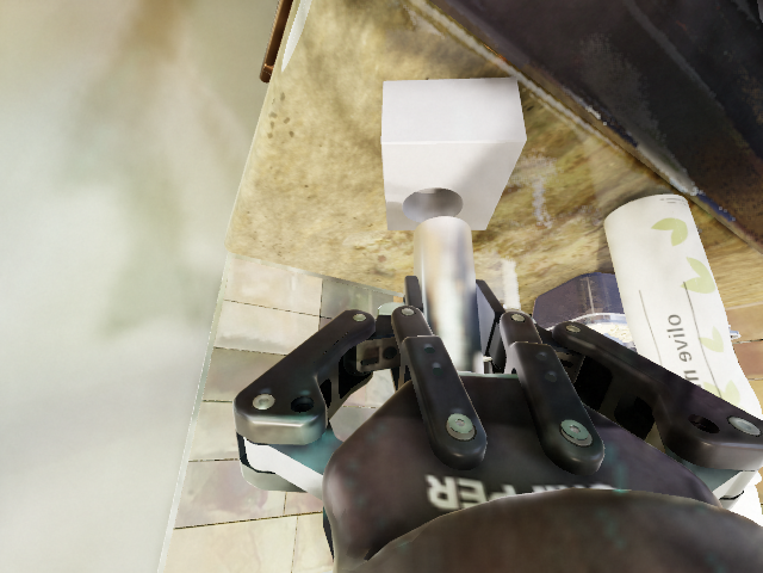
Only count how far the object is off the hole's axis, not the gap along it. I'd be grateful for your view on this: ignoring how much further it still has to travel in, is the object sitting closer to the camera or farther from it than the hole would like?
closer
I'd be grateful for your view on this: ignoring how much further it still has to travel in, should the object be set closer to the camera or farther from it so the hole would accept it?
farther
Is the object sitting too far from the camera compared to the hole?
No
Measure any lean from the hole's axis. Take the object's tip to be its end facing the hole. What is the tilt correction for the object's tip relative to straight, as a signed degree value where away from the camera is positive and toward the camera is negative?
-5°
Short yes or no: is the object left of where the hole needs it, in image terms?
No
